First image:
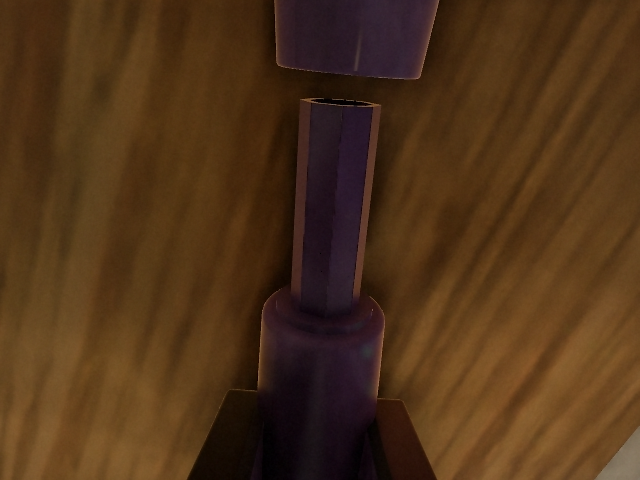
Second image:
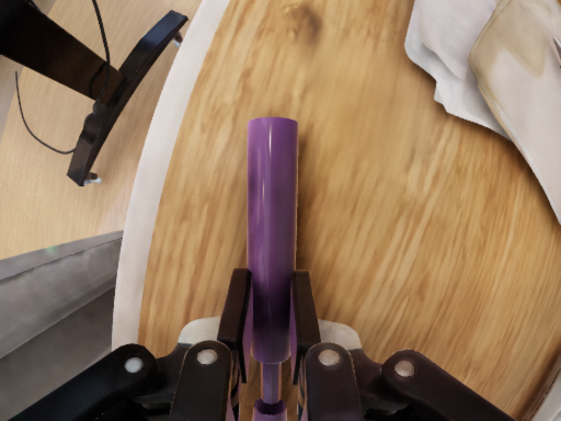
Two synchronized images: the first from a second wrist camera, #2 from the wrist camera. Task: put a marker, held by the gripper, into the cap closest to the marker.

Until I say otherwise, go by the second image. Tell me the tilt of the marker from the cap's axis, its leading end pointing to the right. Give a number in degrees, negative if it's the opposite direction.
+1.1
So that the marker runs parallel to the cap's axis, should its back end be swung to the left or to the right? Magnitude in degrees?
1.1° right
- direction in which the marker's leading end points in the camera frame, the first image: [0.07, -0.93, -0.37]
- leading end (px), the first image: (340, 102)
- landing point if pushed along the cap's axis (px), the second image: (270, 402)
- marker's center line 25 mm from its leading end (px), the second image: (270, 356)
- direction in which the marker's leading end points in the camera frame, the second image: [-0.01, 1.00, 0.08]
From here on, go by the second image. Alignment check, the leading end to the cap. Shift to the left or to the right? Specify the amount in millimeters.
0.3 mm left
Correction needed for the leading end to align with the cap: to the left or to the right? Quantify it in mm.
0.3 mm left
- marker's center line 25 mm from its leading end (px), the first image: (324, 299)
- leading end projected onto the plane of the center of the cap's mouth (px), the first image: (344, 71)
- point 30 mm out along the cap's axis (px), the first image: (322, 317)
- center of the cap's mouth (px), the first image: (347, 72)
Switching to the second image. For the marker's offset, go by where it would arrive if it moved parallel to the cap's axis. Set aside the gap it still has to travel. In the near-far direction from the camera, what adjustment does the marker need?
Move it nearer the camera.
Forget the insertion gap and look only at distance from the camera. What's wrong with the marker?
Too far from the camera.
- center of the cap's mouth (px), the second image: (270, 405)
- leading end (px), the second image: (271, 397)
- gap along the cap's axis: 3.2 mm
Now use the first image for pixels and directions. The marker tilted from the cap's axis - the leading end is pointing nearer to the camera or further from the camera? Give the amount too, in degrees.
0.9° further
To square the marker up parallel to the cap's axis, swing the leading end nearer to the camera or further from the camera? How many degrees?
0.9° nearer
